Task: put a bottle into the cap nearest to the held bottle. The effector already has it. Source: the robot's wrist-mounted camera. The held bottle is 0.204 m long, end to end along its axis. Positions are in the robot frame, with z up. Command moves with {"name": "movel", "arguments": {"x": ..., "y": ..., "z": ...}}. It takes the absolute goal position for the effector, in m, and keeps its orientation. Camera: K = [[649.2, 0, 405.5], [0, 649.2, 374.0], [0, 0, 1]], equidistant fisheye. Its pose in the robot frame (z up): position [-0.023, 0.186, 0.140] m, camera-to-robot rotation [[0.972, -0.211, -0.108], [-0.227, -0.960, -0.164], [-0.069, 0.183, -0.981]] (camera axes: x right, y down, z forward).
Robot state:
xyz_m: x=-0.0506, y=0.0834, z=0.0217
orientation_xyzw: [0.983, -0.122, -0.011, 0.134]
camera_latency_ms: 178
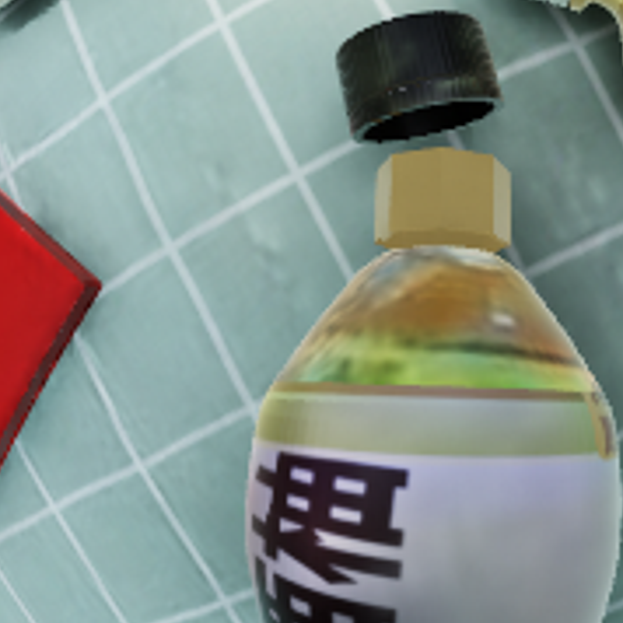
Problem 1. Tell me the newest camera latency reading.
178 ms
